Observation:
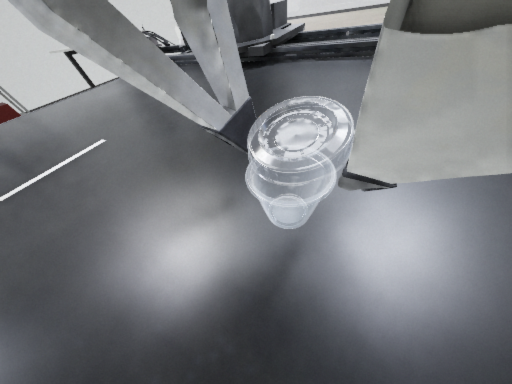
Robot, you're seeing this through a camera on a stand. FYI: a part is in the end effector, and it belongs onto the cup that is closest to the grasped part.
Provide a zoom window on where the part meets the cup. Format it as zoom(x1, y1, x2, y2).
zoom(180, 40, 390, 250)
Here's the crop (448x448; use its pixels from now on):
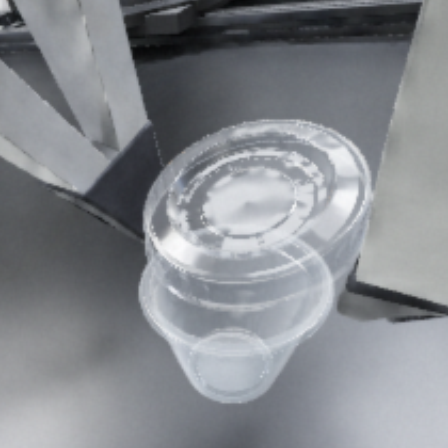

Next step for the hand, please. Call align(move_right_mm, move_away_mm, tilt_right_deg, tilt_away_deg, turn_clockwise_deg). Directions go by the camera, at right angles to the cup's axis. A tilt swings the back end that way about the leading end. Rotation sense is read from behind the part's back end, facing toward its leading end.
align(-3.1, -6.4, 8, 13, 0)

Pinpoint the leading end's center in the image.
(249, 216)

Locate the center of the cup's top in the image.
(231, 277)

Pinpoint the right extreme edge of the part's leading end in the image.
(374, 202)

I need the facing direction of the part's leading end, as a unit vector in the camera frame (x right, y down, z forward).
[0.29, 0.46, 0.84]

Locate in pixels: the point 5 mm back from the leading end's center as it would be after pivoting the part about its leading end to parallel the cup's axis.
(250, 195)

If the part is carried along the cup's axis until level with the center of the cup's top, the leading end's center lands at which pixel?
(246, 259)
